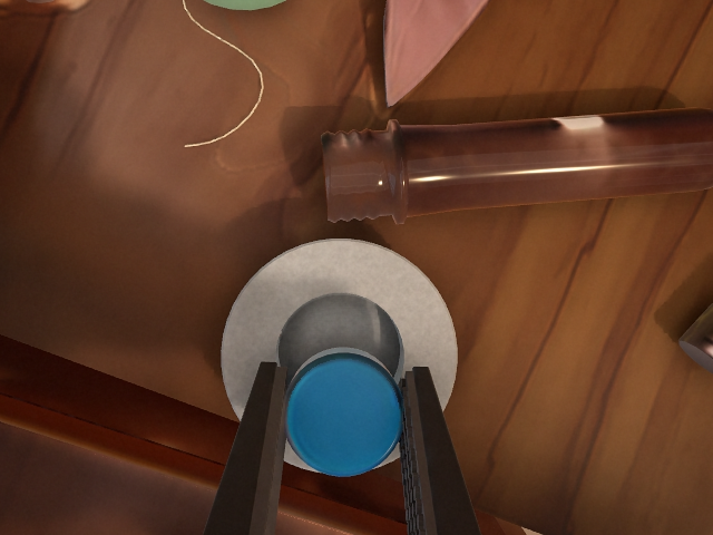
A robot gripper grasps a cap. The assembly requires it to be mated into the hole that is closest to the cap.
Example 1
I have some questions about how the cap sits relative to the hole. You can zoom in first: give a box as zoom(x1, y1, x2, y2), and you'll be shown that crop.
zoom(130, 155, 510, 535)
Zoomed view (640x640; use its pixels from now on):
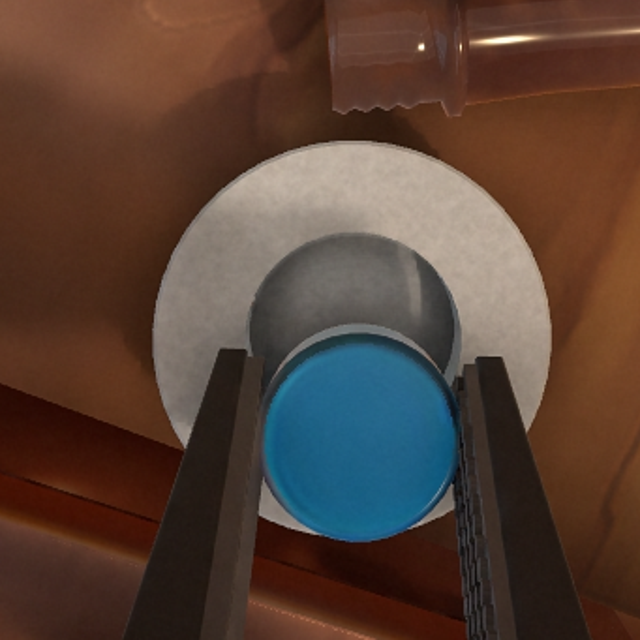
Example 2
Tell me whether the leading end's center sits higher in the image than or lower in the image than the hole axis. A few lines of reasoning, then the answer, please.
Leading end at [358, 417], hole at [353, 340]
Gap along the axis ≈ 3.2 mm
Pushed straight in, it lands at [357, 413]
Its miss has a component of 73.4 px down in the image
Scale that way ≈ 5.71 px/mm
Offset = 73.4 / 5.71 = 12.9 mm
So: lower
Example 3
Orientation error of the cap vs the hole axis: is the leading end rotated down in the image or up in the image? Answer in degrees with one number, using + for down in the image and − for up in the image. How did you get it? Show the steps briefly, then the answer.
Leading end at [358, 417]
20 mm back along its center line: [359, 437]
If it were straight, that would be at [360, 445]
The difference has a component of 8.0 px up in the image
At about 6.42 px/mm, that's 8.0 / 6.42 = 1.2 mm
Its tail end leans asin(1.2 / 20) = 3° that way, so its leading end points down in the image
So: 3
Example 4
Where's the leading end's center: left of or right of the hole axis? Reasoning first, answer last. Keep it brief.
Leading end at [358, 417], hole at [353, 340]
Gap along the axis ≈ 3.2 mm
Pushed straight in, it lands at [357, 413]
Its miss has a component of 4.2 px right
Scale that way ≈ 5.73 px/mm
Offset = 4.2 / 5.73 = 0.7 mm
So: right
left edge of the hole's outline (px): [244, 341]
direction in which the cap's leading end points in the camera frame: [-0.03, 0.04, 1.00]
